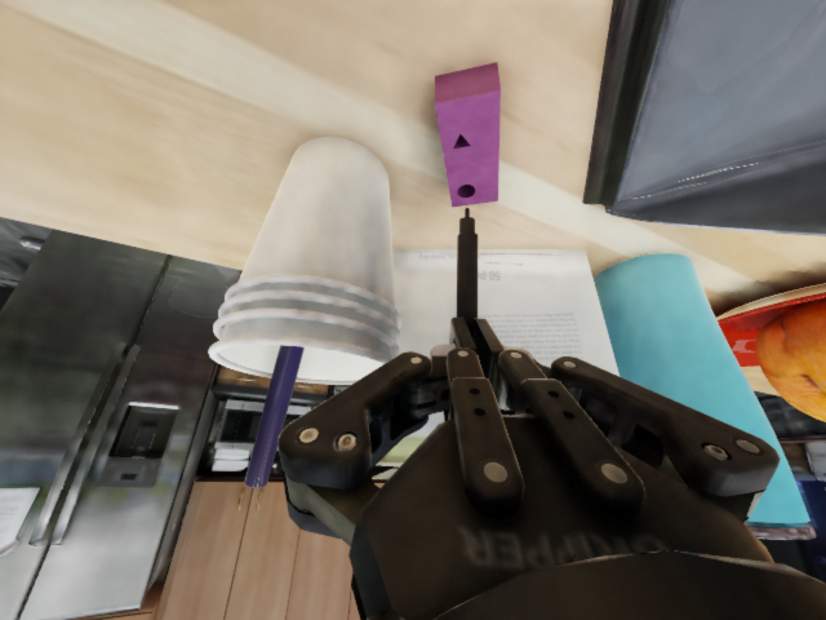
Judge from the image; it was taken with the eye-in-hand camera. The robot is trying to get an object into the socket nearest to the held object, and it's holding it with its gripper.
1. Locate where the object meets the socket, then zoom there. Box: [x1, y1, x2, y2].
[410, 160, 540, 290]
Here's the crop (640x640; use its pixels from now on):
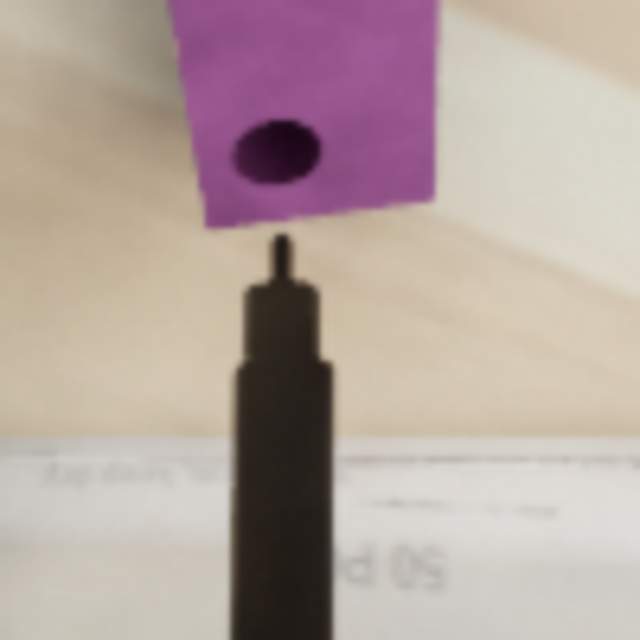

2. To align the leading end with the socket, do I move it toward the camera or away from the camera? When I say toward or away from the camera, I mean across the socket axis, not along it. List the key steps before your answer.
Leading end at (281, 235), socket at (276, 153)
Gap along the axis ≈ 2.9 mm
Pushed straight in, it lands at (281, 215)
Its miss has a component of 61.5 px away from the camera
Scale that way ≈ 6.52 px/mm
Offset = 61.5 / 6.52 = 9.4 mm
So: Toward

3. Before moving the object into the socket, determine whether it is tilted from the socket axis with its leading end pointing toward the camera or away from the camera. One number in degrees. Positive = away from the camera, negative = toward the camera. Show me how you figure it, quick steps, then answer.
If it were straight, the object would be seen about 49° from end-on
It's seen about 66° from end-on
Its rear end leans 66 - 49 = 17° away from the camera, so its leading end points toward the camera
So: -17

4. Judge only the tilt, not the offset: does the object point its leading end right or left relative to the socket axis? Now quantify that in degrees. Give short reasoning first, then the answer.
Leading end at (281, 235)
30 mm back along its center line: (280, 495)
If it were straight, that would be at (292, 460)
The difference has a component of 14.1 px left
At about 9.57 px/mm, that's 14.1 / 9.57 = 1.5 mm
Its rear end leans asin(1.5 / 30) = 3° that way, so its leading end points right
So: 3° right

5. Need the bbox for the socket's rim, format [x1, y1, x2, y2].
[232, 120, 322, 185]

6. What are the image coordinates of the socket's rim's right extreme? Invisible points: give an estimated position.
(322, 148)

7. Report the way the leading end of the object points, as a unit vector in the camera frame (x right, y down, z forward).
[0.03, -0.99, 0.11]
